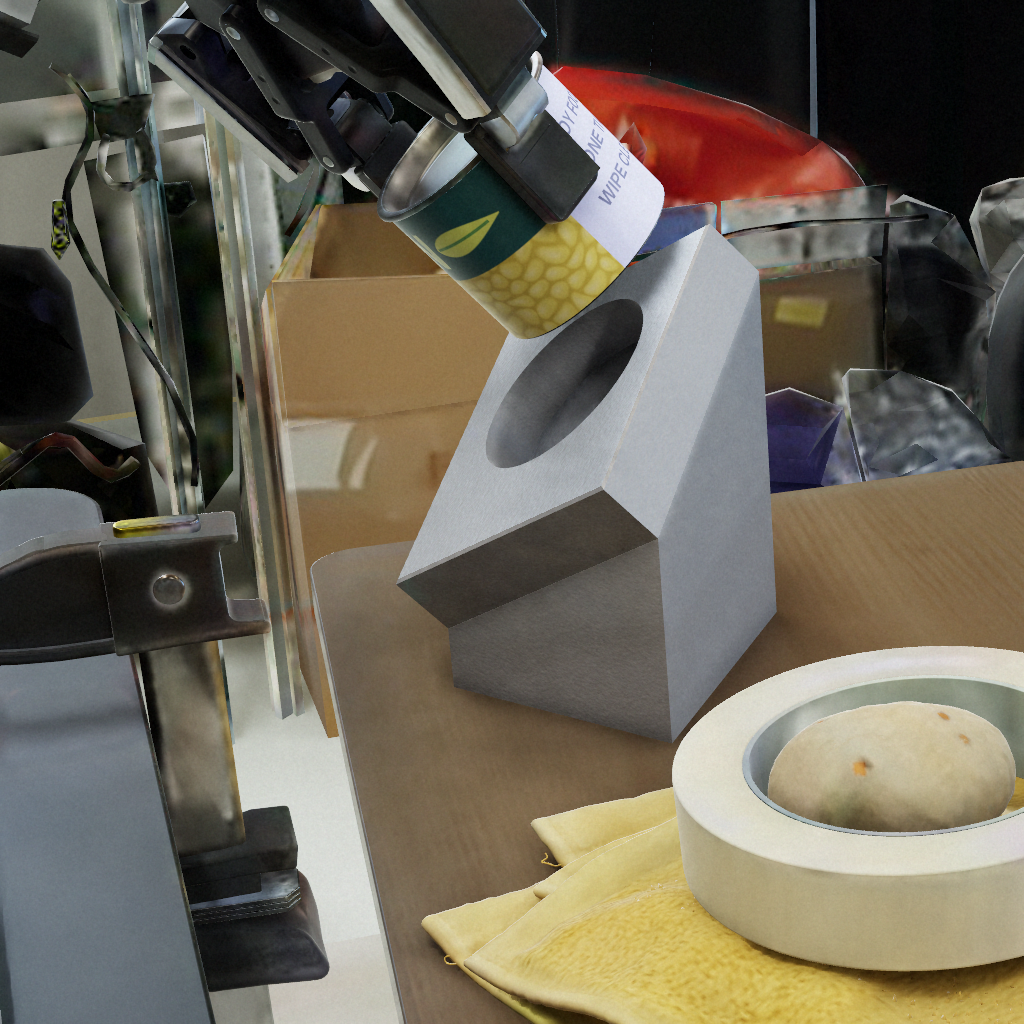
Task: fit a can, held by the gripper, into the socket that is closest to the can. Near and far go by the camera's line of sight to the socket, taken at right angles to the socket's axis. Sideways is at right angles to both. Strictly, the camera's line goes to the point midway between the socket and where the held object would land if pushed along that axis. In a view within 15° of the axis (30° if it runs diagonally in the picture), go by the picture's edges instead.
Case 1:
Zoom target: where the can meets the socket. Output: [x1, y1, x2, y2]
[300, 0, 860, 560]
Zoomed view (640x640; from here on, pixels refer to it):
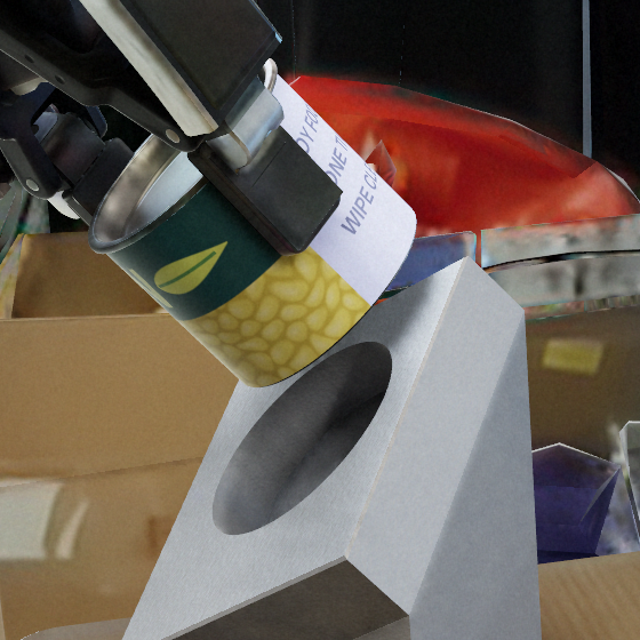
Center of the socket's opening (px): [300, 437]
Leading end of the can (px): [328, 297]
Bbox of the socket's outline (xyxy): [212, 341, 391, 534]
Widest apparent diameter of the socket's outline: 248 px
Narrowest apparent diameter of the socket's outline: 90 px
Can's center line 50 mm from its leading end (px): [195, 167]
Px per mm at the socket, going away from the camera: 1.4
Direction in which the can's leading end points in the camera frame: [0.69, 0.63, 0.37]
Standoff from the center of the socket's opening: 0.013 m
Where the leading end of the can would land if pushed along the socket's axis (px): [361, 328]

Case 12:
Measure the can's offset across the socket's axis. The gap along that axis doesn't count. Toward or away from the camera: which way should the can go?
Toward the camera

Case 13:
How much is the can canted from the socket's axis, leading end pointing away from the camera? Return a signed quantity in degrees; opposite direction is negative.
-1
